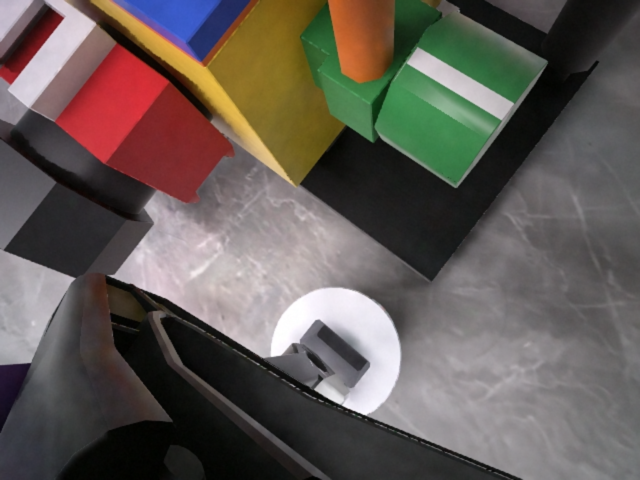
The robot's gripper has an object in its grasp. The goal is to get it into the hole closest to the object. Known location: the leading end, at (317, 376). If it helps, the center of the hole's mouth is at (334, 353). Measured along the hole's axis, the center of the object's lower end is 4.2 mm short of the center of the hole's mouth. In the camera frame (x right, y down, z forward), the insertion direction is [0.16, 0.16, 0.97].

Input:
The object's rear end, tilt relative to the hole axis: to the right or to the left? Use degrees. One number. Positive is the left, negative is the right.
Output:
5
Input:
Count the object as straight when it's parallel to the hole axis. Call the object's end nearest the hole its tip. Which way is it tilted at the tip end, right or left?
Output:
right
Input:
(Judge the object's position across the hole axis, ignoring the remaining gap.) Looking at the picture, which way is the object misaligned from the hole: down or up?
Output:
Down
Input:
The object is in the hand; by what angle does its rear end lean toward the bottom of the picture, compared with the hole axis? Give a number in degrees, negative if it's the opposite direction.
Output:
-4
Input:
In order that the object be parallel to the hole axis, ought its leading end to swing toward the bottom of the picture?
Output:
No
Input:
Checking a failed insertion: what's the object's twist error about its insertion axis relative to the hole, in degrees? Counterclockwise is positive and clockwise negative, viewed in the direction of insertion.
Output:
-3°
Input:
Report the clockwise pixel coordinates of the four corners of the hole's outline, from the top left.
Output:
(317, 317), (372, 364), (351, 389), (297, 342)
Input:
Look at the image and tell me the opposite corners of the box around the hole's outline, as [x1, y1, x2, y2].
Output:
[297, 317, 372, 389]
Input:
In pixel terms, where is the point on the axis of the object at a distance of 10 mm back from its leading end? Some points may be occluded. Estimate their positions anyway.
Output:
(309, 379)
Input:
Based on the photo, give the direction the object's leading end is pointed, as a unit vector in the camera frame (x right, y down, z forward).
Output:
[0.24, 0.22, 0.95]
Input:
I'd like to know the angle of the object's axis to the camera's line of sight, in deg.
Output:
15
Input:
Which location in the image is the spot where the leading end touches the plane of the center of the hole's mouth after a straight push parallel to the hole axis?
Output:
(319, 374)
